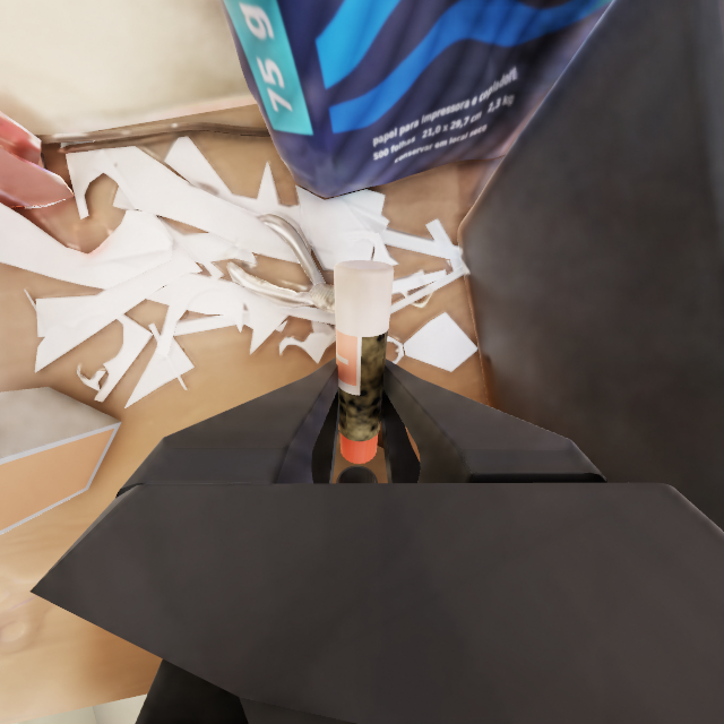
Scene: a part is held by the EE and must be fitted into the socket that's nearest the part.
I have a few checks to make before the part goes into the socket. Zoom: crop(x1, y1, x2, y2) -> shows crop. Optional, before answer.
crop(210, 340, 430, 560)
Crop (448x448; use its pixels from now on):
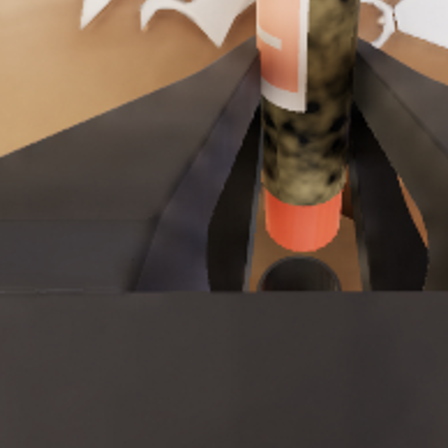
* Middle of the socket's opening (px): [299, 292]
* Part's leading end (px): [302, 222]
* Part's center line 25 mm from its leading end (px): [305, 138]
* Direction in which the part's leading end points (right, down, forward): [-0.03, 0.86, 0.51]
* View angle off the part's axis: 40 degrees
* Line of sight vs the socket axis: 34 degrees
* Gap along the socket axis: 29 mm
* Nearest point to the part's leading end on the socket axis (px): [301, 214]
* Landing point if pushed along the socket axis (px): [300, 300]
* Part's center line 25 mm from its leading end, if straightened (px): [304, 139]

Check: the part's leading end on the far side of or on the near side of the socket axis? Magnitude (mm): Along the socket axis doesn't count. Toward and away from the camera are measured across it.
2 mm to the near side

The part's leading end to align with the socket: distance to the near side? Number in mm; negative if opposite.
-2
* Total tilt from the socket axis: 0 degrees
